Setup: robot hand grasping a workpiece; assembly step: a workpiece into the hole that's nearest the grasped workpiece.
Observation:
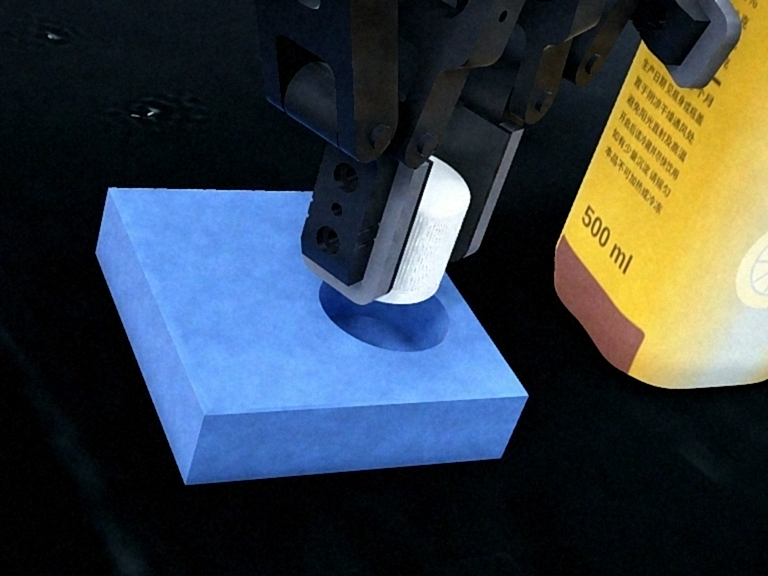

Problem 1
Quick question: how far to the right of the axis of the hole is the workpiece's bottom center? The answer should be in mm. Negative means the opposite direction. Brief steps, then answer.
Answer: Bottom at (380, 266), hole at (385, 307)
Gap along the axis ≈ 8.1 mm
Pushed straight in, it lands at (370, 293)
Its miss has a component of 18.1 px to the left
Scale that way ≈ 4.21 px/mm
Offset = 18.1 / 4.21 = 4.3 mm
Answer: -4.3

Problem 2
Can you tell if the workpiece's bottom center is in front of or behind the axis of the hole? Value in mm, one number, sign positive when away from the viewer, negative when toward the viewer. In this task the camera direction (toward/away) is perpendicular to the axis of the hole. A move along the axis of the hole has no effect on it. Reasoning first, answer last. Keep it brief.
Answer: Bottom at (380, 266), hole at (385, 307)
Gap along the axis ≈ 8.1 mm
Pushed straight in, it lands at (370, 293)
Its miss has a component of 9.1 px away from the viewer
Scale that way ≈ 2.34 px/mm
Offset = 9.1 / 2.34 = 3.9 mm
Answer: 3.9

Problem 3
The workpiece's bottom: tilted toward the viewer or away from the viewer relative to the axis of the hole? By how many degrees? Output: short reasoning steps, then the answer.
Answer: Bottom at (380, 266)
10 mm back along its center line: (391, 231)
If it were straight, that would be at (392, 231)
The difference has a component of 0.1 px toward the viewer
At about 2.21 px/mm, that's 0.1 / 2.21 = 0.0 mm
Its tail end leans asin(0.0 / 10) = 0° that way
Answer: 0 degrees
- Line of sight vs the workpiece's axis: 57 degrees
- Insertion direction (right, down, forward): [-0.27, 0.79, 0.55]
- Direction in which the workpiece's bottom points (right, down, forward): [-0.27, 0.79, 0.55]
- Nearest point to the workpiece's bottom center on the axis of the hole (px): (394, 280)
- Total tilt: 0 degrees
